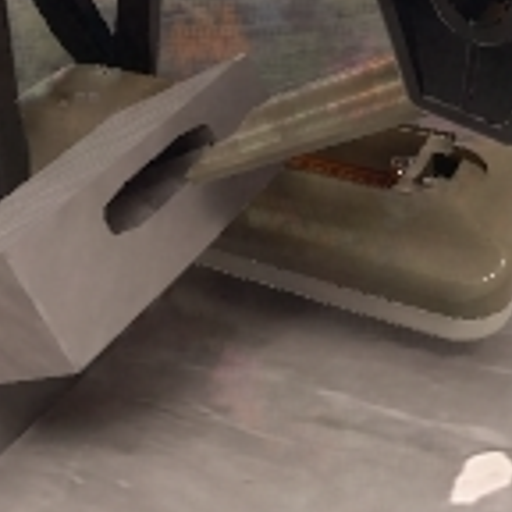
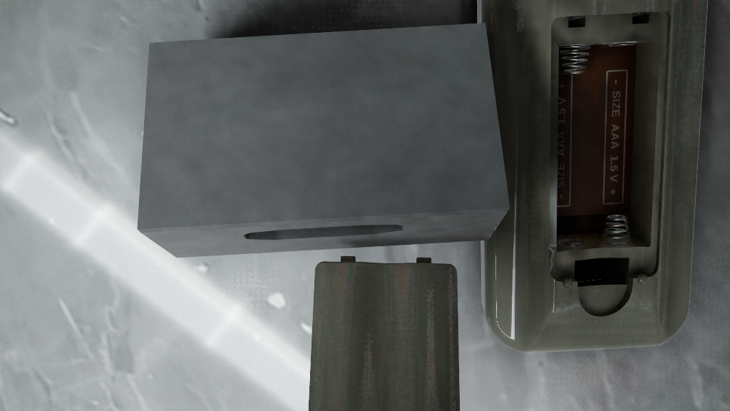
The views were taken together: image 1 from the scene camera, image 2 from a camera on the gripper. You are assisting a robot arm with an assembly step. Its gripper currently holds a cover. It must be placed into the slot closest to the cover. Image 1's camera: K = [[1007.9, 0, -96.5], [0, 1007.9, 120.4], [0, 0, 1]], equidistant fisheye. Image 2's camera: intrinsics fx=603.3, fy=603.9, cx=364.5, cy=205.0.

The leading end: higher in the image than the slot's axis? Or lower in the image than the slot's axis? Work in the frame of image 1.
higher

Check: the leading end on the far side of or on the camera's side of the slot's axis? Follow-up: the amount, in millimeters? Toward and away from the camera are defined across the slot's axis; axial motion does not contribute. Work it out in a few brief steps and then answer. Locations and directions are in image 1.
Image 1: leading end at [227, 142], slot at [163, 176]
Image 2: leading end at [386, 255], slot at [323, 232]
Let g be the gap along the axis, d the offset away from image 1's camera, and s the offset downward in image 1
s ≈ -1.4 mm
In image 1 it looks 10.7 mm out along the axis: 0.7 g + 0.71 d = 10.7
In image 2 it looks 10.7 mm across the axis (right is positive): 0.98 d - 0.18 s = 10.7
Solving: g = 4.5 mm, d = 10.7 mm
Answer: far side, 10.7 mm

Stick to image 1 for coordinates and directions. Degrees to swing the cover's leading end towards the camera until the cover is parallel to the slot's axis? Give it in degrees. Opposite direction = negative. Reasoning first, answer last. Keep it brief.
If it were straight, the cover would be seen about 49° from end-on
It's seen about 45° from end-on
Its back end leans 49 - 45 = 4° towards the camera, so its leading end points away from the camera
Answer: +4
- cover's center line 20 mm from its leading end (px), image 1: [324, 109]
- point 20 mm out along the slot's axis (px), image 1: [262, 139]
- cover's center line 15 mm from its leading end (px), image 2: [384, 343]
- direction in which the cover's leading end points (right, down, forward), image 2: [0.02, -0.96, 0.28]
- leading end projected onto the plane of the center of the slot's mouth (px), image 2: [384, 231]
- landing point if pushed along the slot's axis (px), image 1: [206, 150]
